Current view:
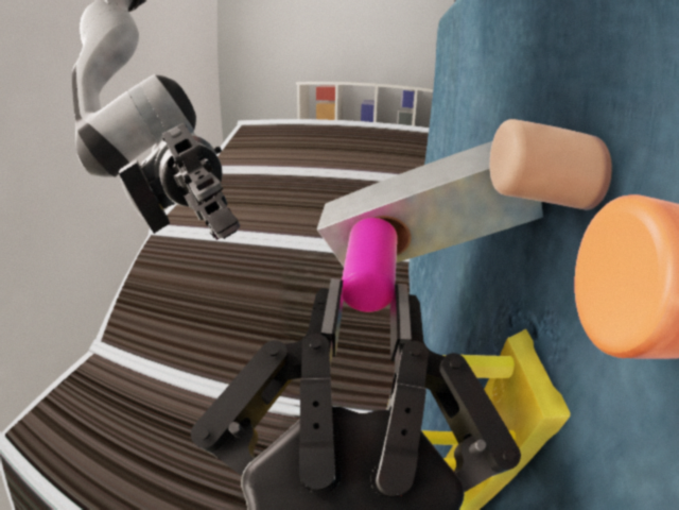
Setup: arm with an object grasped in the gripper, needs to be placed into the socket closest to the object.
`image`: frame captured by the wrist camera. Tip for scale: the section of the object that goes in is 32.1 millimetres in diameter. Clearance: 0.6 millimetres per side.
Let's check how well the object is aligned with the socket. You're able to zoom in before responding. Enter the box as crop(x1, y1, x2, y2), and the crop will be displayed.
crop(300, 150, 460, 310)
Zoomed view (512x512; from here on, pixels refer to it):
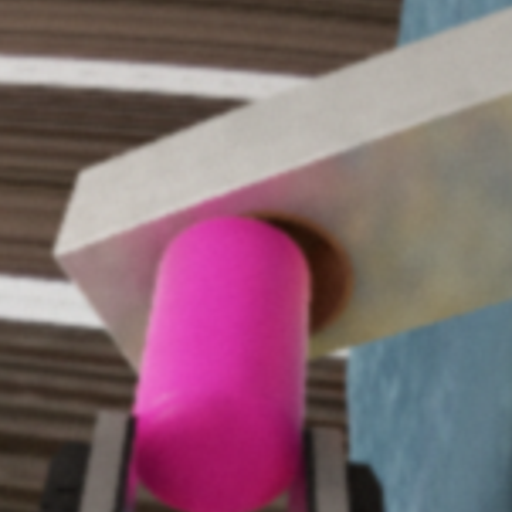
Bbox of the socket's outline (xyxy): [191, 217, 345, 340]

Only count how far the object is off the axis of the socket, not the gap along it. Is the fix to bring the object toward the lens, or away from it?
Away from the lens, 2 mm.

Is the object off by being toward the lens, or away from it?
Toward the lens, 2 mm.

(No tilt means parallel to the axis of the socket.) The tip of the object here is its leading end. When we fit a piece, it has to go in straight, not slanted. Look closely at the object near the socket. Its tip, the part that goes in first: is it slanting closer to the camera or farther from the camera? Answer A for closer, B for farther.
B

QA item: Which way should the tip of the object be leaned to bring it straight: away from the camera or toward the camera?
The tip should be leaned 4.0° toward the camera.
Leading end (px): (233, 280)
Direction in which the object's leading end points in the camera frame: [0.13, -0.61, 0.78]
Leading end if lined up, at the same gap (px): (267, 288)
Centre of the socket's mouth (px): (268, 282)
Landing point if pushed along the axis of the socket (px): (234, 273)
